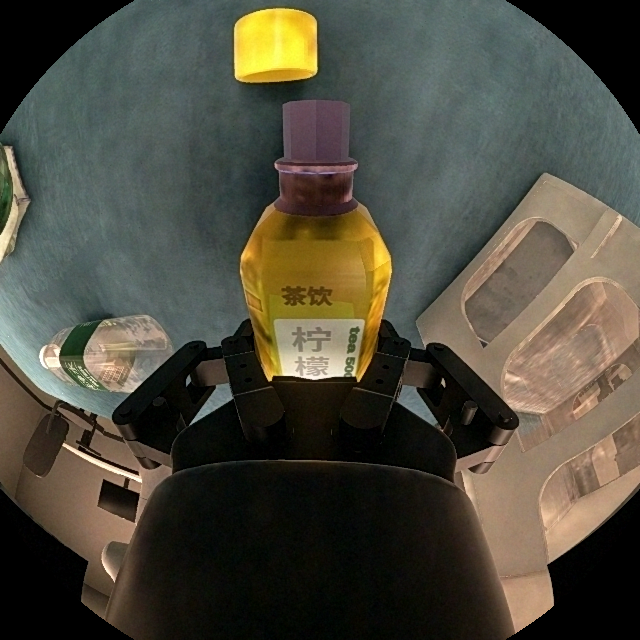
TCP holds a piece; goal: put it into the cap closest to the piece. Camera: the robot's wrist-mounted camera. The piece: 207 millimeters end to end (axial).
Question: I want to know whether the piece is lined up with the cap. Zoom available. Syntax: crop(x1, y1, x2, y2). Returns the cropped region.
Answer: crop(220, 40, 500, 320)
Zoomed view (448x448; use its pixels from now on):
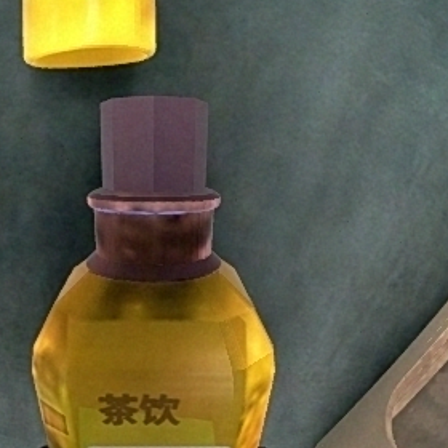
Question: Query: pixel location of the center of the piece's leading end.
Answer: [154, 100]
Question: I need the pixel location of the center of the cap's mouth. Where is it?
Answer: [89, 58]
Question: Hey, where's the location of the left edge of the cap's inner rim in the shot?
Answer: [33, 64]
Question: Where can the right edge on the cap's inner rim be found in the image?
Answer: [147, 56]
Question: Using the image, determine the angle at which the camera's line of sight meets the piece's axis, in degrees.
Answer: 85°
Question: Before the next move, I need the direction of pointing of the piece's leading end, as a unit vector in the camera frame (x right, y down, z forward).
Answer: [0.01, -0.73, -0.69]
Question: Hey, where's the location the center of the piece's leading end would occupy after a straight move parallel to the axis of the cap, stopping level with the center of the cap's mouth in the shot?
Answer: [154, 54]
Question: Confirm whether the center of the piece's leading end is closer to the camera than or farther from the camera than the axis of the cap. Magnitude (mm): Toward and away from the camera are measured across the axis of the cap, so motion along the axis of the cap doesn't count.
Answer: Closer, 2.6 mm
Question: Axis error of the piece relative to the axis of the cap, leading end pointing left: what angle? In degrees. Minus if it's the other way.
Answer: 0
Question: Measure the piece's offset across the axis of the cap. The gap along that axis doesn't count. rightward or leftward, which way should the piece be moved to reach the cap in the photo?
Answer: leftward
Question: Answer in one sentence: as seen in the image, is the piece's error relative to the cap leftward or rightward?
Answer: Its error is rightward.
